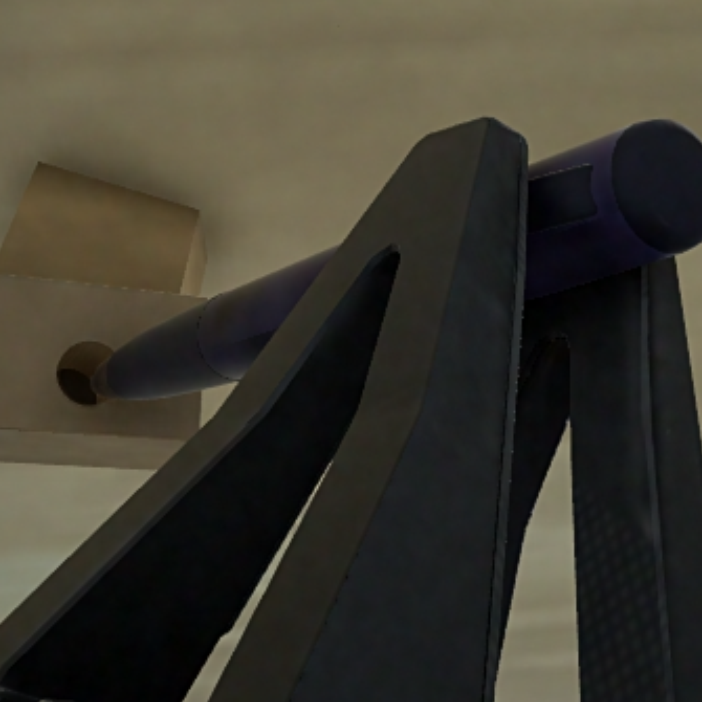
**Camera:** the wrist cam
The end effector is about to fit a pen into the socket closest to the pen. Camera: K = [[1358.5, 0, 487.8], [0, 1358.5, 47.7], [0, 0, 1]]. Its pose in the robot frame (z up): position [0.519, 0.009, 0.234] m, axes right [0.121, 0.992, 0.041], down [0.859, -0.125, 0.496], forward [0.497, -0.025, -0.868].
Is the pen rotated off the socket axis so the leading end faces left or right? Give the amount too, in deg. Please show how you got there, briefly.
Leading end at x=101, y=382
50 mm back along its center line: x=248, y=331
If it were straight, that would be at x=194, y=286
The difference has a component of 59.8 px right
At about 7.27 px/mm, that's 59.8 / 7.27 = 8.2 mm
Its back end leans asin(8.2 / 50) = 9° that way, so its leading end points left
Answer: left, 9°
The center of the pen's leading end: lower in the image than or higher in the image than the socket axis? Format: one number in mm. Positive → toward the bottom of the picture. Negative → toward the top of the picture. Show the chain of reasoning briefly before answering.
Leading end at x=101, y=382, socket at x=89, y=373
Gap along the axis ≈ 0.4 mm
Pushed straight in, it lands at x=100, y=383
Its miss has a component of 9.0 px toward the bottom of the picture
Scale that way ≈ 6.15 px/mm
Offset = 9.0 / 6.15 = 1.5 mm
Answer: +1.5
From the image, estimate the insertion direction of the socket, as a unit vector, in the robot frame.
[0.71, -0.54, -0.46]
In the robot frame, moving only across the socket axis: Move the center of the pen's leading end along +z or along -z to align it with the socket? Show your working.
Move right ≈ -1.9 mm, along [0.51, 0.84, -0.20]
Move toward the bottom of the picture ≈ -1.5 mm, along [0.49, -0.10, 0.87]
z: -1.9 × -0.2 + -1.5 × 0.87 = -0.9 mm
Answer: -z
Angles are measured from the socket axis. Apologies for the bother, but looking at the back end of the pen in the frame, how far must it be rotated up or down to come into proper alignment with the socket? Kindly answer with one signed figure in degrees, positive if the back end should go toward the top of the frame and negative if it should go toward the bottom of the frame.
+5°
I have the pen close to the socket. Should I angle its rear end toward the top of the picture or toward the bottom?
Top
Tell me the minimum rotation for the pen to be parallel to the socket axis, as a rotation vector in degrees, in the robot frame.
[2, -5, 9]
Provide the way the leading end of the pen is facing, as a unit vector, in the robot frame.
[0.56, -0.66, -0.50]
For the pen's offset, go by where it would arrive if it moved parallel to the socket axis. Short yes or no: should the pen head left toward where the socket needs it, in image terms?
Yes
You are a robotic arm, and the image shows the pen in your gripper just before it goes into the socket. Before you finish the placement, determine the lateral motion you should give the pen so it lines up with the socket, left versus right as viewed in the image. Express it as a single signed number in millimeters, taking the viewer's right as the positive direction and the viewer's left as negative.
-1.9 mm
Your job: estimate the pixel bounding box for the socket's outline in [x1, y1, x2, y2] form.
[56, 340, 122, 405]
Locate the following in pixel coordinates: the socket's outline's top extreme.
x=94, y=341
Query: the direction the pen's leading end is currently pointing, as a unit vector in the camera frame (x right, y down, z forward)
[-0.60, 0.32, 0.73]
